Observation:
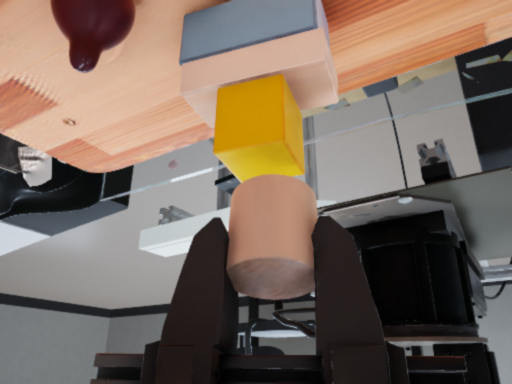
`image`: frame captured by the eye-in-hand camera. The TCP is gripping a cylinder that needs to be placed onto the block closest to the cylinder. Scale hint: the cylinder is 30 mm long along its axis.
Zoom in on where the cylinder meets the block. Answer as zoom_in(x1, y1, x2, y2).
zoom_in(120, 90, 390, 360)
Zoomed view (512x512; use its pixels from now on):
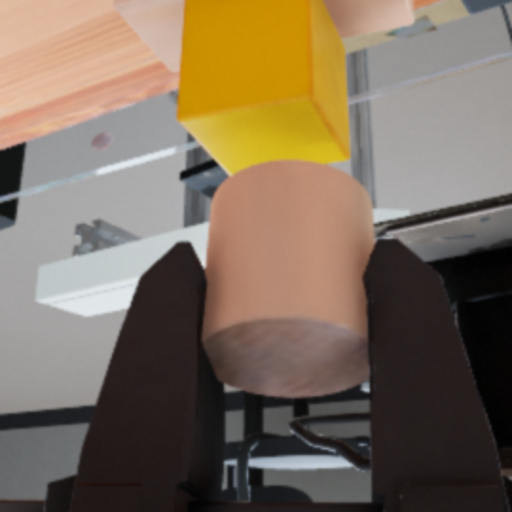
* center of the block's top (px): (267, 142)
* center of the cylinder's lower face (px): (291, 209)
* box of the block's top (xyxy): [173, 95, 352, 179]
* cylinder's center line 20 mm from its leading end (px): (289, 305)
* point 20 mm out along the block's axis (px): (267, 233)
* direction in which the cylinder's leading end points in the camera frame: [0.04, -0.79, 0.61]
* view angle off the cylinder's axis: 53°
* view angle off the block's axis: 63°
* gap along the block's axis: 19.6 mm
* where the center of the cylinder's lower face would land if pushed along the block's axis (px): (290, 115)
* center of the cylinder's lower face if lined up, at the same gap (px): (267, 231)
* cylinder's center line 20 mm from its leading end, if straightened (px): (293, 316)

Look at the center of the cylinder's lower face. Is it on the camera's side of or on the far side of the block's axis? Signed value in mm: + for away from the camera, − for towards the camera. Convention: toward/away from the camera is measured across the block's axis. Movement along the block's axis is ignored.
-11.4

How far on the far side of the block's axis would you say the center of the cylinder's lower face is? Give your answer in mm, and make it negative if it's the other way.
-11.4

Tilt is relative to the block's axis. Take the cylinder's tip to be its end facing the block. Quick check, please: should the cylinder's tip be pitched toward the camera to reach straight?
Yes

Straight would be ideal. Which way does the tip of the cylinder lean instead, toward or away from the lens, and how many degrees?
Away from the lens, 14°

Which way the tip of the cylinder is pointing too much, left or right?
It points too much to the right.
